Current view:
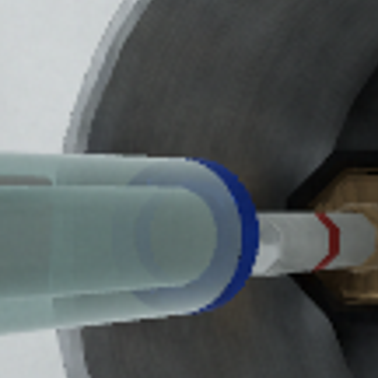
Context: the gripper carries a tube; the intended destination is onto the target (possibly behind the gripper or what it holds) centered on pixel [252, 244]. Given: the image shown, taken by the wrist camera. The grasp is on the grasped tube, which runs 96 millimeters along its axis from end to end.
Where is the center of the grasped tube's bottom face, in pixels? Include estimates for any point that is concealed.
(193,235)
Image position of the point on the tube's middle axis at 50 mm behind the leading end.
(9,242)
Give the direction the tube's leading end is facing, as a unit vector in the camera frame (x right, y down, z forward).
[0.41, 0.02, 0.91]
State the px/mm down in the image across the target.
5.3
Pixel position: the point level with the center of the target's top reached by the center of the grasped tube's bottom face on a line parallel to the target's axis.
(222,234)
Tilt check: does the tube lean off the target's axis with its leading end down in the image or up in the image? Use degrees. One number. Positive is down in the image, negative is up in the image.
-0.2
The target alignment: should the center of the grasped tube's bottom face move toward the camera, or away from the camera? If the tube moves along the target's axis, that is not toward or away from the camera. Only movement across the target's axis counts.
toward
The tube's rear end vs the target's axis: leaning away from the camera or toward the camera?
away
